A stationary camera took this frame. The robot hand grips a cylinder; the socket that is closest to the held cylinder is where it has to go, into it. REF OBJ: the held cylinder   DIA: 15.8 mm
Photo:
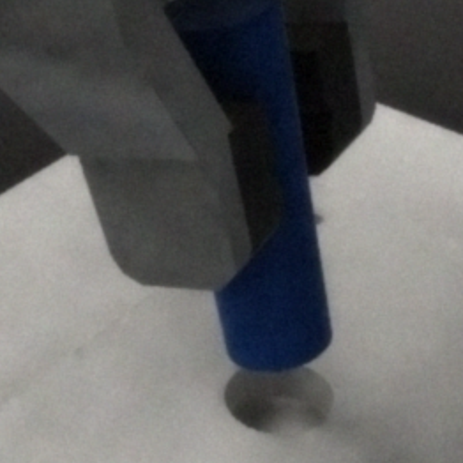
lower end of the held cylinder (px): (279, 342)
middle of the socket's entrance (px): (279, 396)
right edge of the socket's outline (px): (334, 400)
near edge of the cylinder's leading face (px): (276, 374)
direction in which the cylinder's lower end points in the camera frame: [0.14, 0.75, 0.65]
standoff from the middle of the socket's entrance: 9.7 mm
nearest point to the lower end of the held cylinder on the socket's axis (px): (283, 346)
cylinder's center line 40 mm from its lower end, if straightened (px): (297, 88)
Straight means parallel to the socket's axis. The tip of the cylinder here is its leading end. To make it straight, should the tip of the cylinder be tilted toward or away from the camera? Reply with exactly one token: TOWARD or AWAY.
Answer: AWAY
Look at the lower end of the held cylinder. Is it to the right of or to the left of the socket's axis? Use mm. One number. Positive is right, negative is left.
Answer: -0.6
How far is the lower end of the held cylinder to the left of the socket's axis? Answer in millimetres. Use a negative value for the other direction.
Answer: 0.6
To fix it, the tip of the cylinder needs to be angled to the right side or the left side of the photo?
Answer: It needs to be angled to the left side.
